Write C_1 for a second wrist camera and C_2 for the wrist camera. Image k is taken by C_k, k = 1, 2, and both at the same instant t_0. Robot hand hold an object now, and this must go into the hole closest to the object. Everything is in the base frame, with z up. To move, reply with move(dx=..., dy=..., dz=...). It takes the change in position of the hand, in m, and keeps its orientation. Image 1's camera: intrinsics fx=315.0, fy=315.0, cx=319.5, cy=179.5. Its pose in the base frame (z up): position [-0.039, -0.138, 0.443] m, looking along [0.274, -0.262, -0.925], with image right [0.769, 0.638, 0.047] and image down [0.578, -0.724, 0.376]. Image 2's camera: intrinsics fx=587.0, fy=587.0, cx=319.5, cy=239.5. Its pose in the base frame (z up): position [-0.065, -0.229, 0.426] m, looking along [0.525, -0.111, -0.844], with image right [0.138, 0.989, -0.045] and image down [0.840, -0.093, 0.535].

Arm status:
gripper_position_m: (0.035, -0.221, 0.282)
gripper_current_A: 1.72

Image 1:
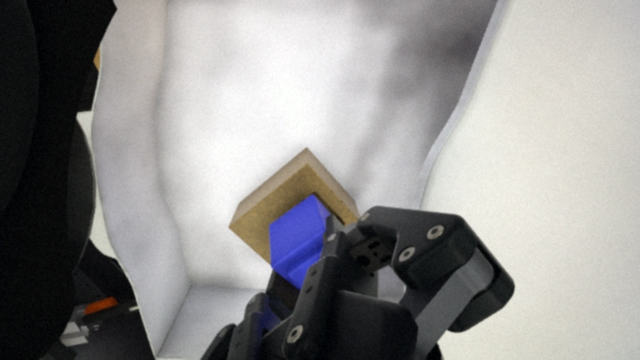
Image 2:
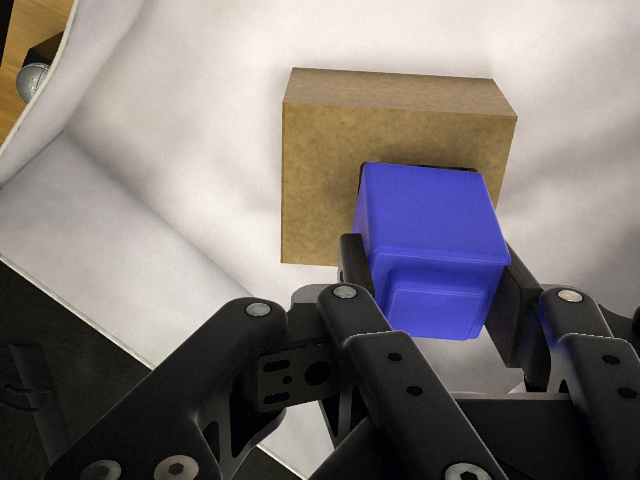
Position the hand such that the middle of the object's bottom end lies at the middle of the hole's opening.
move(dx=0.004, dy=0.000, dz=-0.005)
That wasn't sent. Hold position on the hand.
move(dx=0.000, dy=0.000, dz=0.000)
